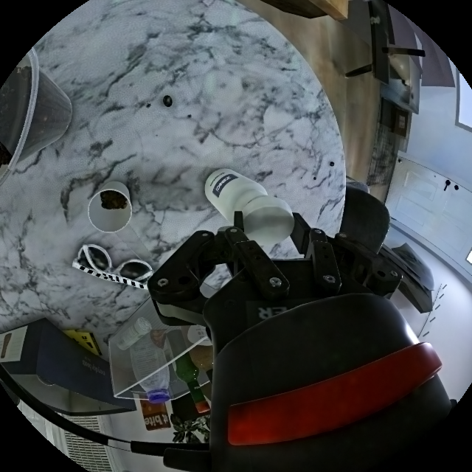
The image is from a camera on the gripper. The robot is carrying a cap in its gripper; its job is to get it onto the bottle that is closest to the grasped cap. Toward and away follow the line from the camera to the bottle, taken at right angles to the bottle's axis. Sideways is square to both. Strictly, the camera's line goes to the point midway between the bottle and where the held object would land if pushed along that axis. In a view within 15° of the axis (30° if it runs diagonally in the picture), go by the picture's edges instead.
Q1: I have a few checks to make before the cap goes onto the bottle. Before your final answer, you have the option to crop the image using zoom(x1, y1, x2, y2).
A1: zoom(230, 180, 330, 280)
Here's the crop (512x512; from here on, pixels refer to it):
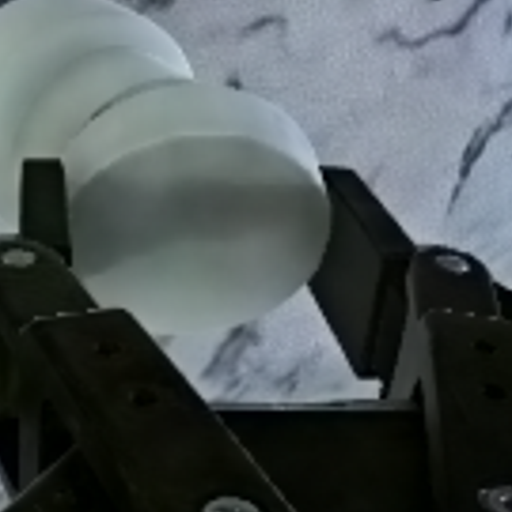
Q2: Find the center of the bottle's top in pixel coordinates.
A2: (151,178)
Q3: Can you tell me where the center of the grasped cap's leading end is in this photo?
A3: (186,192)
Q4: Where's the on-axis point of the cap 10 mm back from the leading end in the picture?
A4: (193,231)
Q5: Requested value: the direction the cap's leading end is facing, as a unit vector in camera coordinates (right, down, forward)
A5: [0.00, -0.72, 0.69]
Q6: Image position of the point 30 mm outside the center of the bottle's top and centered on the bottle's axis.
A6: (246,253)
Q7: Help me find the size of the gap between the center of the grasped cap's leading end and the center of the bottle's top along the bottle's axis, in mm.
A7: 13.5 mm
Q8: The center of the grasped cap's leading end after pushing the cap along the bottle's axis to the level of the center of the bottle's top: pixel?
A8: (145,161)
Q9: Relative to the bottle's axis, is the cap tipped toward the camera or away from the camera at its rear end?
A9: Toward
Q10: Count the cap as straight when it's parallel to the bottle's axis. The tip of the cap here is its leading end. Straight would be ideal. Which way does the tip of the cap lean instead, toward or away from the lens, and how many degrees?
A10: Away from the lens, 11°
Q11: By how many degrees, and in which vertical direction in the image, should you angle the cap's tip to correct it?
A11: 27° down
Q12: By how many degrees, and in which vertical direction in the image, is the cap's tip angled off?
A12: 27° up
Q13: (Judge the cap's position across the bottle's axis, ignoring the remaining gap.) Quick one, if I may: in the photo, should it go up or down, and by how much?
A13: Down, 1.9 mm
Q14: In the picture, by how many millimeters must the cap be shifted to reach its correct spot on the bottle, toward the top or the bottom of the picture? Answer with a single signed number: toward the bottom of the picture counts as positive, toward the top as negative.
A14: +1.9 mm
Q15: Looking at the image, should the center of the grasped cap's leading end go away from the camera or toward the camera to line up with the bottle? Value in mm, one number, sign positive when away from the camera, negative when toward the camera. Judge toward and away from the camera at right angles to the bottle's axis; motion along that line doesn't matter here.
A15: 3.7
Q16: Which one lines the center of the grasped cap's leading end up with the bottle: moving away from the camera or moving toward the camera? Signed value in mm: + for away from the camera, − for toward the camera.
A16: 3.7
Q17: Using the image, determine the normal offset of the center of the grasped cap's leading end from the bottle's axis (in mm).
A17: 4.1 mm
